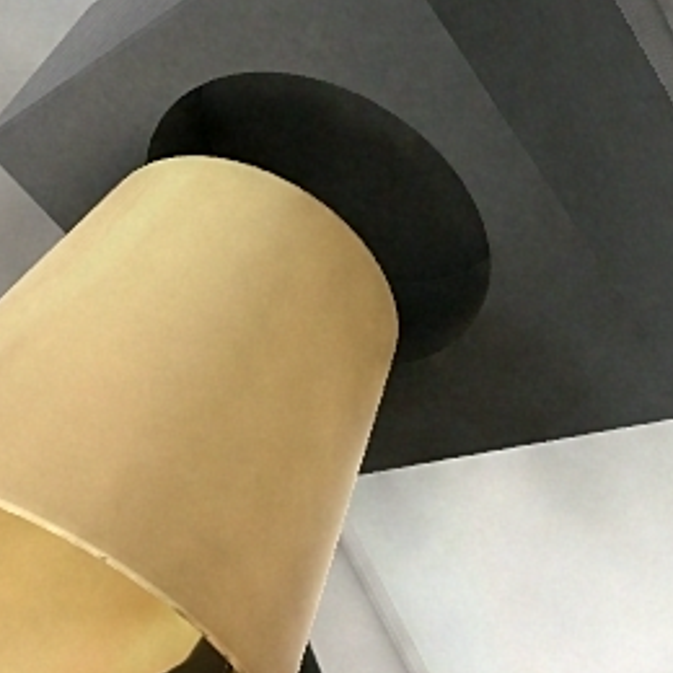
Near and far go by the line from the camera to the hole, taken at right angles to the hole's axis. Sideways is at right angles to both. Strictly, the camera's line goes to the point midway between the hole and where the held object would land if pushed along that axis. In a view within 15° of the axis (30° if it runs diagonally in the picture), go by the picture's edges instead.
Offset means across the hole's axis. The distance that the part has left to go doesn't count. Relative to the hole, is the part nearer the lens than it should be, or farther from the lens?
Farther
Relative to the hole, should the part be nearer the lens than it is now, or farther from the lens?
Nearer
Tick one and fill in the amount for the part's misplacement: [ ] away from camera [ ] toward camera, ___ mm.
Away from camera, 11.6 mm
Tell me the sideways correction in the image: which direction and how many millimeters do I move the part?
Right, 5.0 mm
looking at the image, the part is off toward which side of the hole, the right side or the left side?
the left side
